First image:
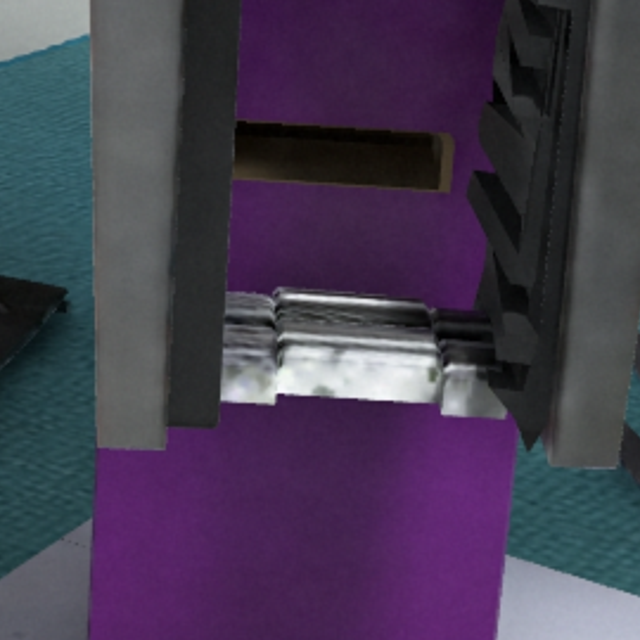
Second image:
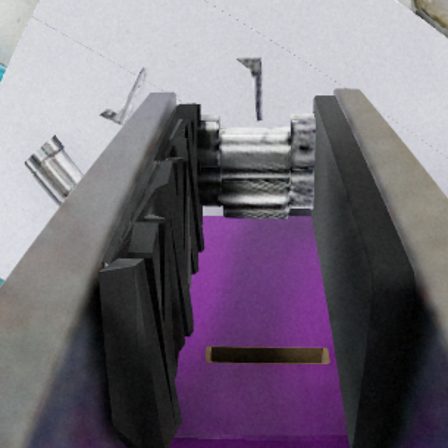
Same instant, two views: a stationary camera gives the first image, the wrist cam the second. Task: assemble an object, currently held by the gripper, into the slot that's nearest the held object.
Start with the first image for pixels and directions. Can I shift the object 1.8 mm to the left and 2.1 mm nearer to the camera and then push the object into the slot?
No. Swing the object's back end 6° further from the camera, pivoting on its leading end. Then make that move, and slide it straight in.
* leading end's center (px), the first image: (347, 307)
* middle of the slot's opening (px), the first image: (313, 154)
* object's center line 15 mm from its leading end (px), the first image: (358, 382)
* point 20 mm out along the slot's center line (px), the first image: (316, 255)
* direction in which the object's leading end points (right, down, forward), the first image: [-0.05, -0.25, 0.97]
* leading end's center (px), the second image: (256, 216)
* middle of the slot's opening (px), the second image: (267, 355)
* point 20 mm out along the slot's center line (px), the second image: (270, 246)
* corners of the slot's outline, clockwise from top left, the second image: (211, 346), (323, 348), (325, 363), (209, 362)
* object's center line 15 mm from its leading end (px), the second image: (255, 121)
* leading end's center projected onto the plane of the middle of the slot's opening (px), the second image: (254, 348)
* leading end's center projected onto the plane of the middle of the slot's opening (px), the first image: (339, 180)
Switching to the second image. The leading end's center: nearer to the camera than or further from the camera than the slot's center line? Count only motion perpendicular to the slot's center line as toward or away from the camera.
further
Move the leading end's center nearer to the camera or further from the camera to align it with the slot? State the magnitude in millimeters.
nearer, 1.9 mm
